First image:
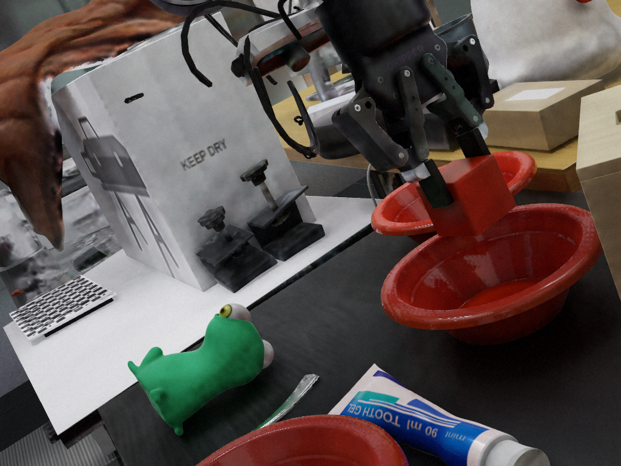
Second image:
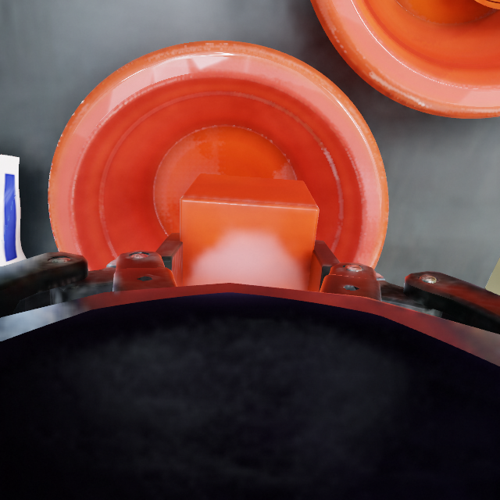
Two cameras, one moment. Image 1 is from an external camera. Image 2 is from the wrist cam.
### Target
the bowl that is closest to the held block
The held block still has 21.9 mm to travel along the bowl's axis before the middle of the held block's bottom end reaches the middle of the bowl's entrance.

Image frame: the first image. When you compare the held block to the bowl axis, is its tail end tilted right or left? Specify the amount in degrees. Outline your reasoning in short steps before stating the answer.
Leading end at (476, 221)
30 mm back along its center line: (461, 188)
If it were straight, that would be at (463, 188)
The difference has a component of 2.0 px left
At about 1.32 px/mm, that's 2.0 / 1.32 = 1.5 mm
Its tail end leans asin(1.5 / 30) = 3° that way, so its leading end points right
Answer: left, 3°
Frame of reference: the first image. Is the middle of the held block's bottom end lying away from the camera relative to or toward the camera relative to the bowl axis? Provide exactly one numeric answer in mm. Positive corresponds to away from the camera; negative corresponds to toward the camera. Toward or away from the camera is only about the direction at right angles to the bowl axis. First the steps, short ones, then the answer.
The first image: leading end at (476, 221), bowl at (485, 256)
The second image: leading end at (248, 227), bowl at (219, 231)
Let g be the gap along the axis, d the offset away from the first image's camera, and s the offset to the right in the first image
s ≈ 3.8 mm
In the first image it looks 27.7 mm out along the axis: 0.91 g + 0.42 d = 27.7
In the second image it looks -4.8 mm out along the axis: 0.39 g - 0.8 d + 0.45 s = -4.8
Solving: g = 21.8 mm, d = 18.8 mm
Answer: 18.8
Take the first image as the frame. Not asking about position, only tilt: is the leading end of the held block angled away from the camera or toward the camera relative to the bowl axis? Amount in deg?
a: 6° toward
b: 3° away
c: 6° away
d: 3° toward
d
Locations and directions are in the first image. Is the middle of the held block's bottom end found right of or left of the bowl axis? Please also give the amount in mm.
right, 3.8 mm
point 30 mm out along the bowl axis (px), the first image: (472, 222)
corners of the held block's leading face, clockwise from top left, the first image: (438, 236), (475, 208), (517, 206), (478, 236)
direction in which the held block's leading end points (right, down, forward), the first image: [0.45, 0.86, 0.24]
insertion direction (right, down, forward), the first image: [0.41, 0.86, 0.30]
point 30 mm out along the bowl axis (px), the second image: (213, 257)
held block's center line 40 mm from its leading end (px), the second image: (245, 261)
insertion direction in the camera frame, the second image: [0.01, -0.42, 0.91]
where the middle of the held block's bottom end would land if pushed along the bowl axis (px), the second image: (249, 211)
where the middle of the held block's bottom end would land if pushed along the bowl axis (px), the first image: (486, 245)
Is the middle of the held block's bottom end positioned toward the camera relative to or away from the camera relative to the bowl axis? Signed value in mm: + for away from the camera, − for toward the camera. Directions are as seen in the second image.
-13.4
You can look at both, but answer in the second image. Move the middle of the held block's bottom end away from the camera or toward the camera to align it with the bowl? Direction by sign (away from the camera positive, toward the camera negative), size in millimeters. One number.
13.4
